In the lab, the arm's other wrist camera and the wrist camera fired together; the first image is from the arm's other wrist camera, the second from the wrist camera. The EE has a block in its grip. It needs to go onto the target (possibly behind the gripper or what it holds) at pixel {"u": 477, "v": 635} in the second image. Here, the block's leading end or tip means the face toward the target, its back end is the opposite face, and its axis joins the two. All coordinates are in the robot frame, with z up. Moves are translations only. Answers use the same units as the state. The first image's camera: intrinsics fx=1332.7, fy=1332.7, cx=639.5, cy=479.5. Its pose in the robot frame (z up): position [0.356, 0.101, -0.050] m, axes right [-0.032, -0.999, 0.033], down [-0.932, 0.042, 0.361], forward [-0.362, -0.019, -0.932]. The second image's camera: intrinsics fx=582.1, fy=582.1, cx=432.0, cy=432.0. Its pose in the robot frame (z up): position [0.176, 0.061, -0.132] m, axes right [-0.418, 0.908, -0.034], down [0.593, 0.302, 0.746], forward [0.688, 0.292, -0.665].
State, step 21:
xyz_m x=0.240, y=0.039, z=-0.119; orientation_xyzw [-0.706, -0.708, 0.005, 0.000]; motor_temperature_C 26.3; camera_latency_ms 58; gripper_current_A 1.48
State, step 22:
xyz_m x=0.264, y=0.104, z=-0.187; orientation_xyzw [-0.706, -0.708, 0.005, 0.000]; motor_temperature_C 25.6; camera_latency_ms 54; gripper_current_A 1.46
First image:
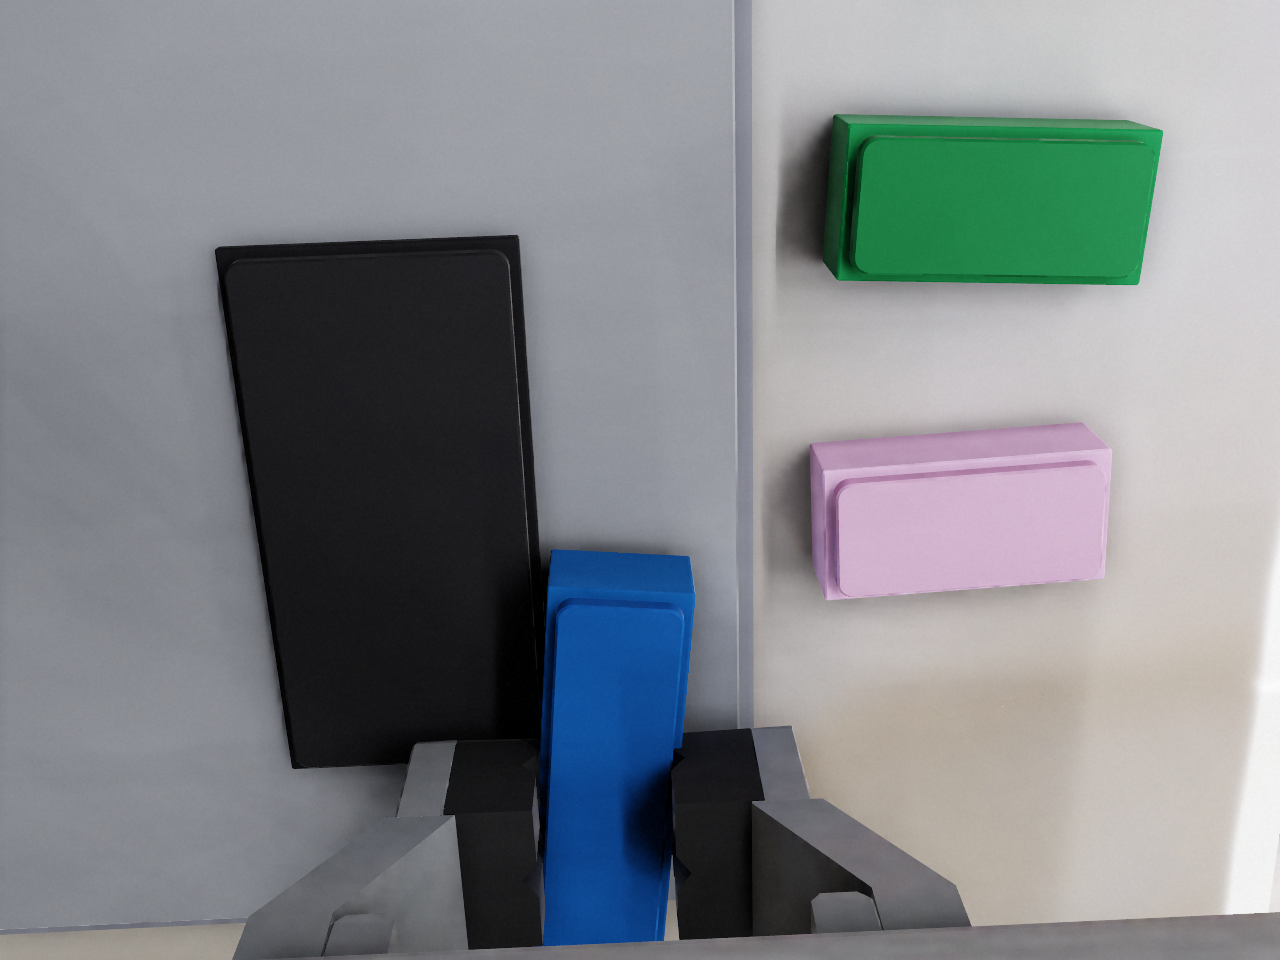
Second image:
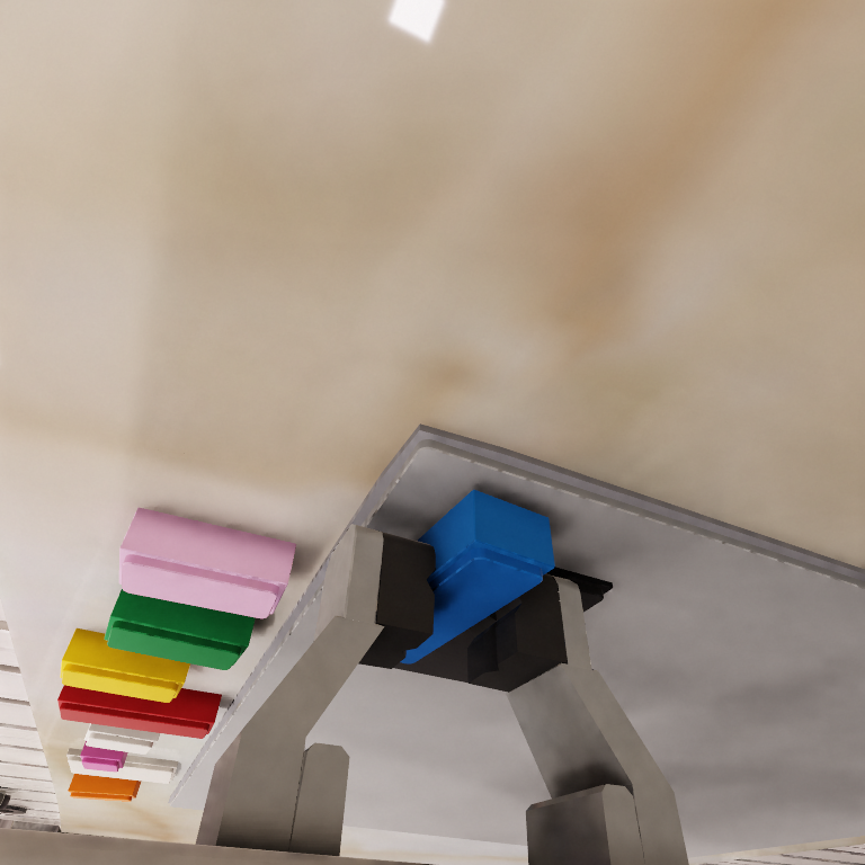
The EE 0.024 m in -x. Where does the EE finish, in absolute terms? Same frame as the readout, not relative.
x=0.240, y=0.104, z=-0.187
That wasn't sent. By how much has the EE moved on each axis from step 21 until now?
x=0.024, y=0.065, z=-0.068
